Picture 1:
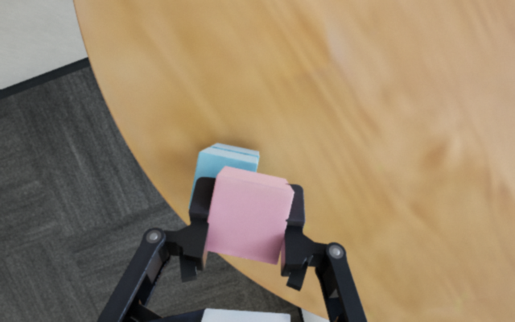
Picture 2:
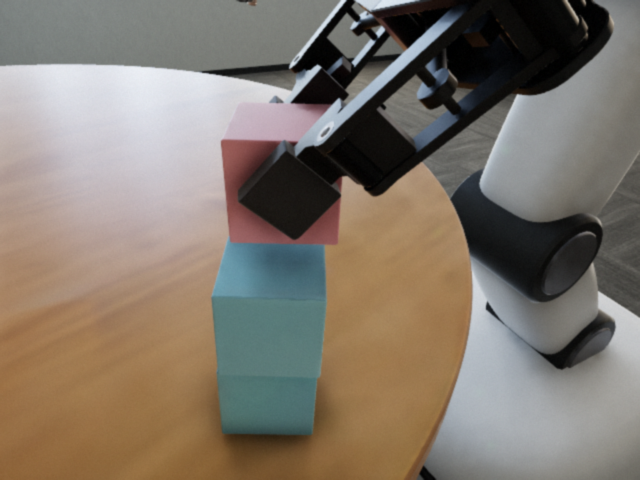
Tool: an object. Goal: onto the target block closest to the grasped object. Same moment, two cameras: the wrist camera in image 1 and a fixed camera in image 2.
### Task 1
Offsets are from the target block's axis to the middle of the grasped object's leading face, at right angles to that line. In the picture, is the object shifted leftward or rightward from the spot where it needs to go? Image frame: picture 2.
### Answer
It's shifted rightward.

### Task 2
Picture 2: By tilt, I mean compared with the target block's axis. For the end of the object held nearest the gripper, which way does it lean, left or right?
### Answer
left

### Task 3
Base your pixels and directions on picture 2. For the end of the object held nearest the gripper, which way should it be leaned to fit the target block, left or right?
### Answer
right

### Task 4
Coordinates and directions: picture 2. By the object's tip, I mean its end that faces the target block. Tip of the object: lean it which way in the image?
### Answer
Left

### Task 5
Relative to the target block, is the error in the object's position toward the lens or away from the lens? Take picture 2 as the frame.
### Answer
Away from the lens

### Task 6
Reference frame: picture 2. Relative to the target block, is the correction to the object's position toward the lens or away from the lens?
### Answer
Toward the lens

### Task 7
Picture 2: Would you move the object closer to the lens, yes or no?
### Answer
Yes
